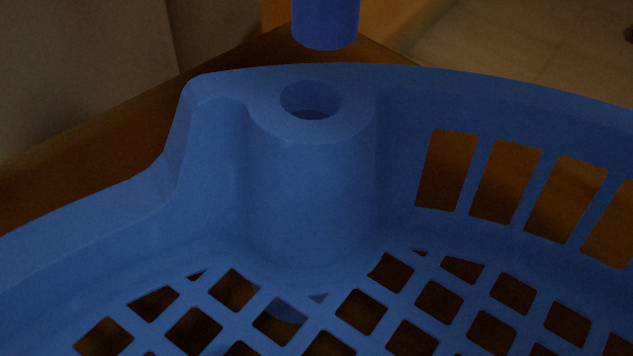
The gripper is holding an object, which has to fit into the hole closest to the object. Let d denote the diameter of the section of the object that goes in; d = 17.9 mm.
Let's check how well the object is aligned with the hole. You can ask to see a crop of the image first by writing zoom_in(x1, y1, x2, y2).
zoom_in(240, 0, 420, 180)
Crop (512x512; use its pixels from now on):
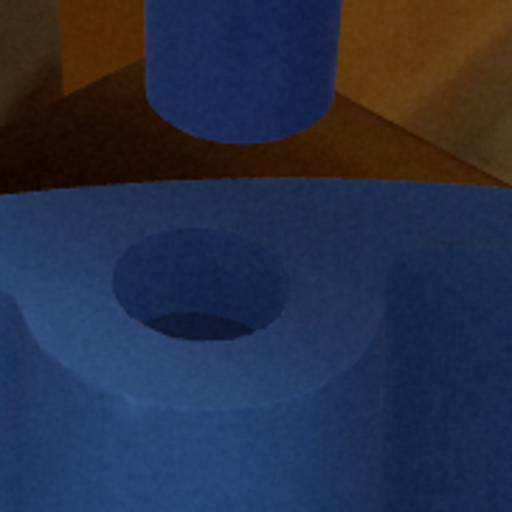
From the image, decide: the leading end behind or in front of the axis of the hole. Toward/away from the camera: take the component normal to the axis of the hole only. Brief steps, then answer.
Leading end at (240, 100), hole at (201, 282)
Gap along the axis ≈ 21.3 mm
Pushed straight in, it lands at (225, 276)
Its miss has a component of 7.8 px away from the viewer
Scale that way ≈ 5.98 px/mm
Offset = 7.8 / 5.98 = 1.3 mm
=> Behind
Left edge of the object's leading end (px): (146, 96)
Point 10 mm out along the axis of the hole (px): (206, 203)
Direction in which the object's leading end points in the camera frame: [-0.02, 0.71, 0.70]
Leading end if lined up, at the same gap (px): (213, 105)
